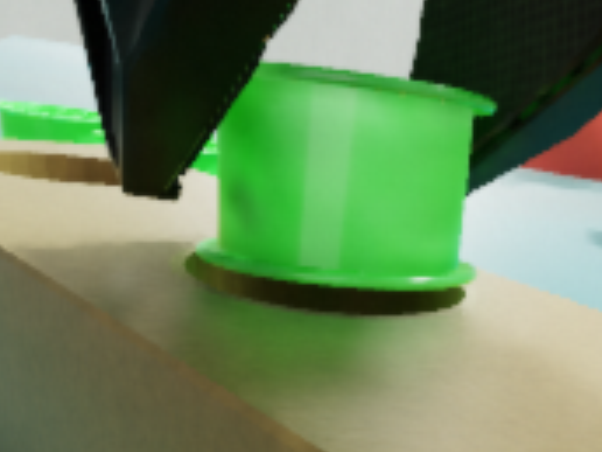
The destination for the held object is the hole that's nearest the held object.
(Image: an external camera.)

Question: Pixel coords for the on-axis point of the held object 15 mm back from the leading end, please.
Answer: [349, 97]

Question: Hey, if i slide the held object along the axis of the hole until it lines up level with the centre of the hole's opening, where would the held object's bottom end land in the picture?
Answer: [340, 279]

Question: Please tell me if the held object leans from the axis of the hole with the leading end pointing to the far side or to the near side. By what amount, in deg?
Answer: near side, 5 degrees

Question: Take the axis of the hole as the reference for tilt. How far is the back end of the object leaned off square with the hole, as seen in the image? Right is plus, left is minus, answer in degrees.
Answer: -2°

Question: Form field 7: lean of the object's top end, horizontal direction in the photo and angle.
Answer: Left, 2°

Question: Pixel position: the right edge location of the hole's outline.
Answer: [464, 290]

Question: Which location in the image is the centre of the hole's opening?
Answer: [330, 274]

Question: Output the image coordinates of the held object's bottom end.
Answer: [341, 265]

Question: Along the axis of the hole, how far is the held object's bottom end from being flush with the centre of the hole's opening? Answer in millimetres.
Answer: 1.4 mm

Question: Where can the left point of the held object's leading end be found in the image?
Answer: [197, 252]

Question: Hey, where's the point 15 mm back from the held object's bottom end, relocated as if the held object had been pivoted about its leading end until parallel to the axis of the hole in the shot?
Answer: [354, 97]
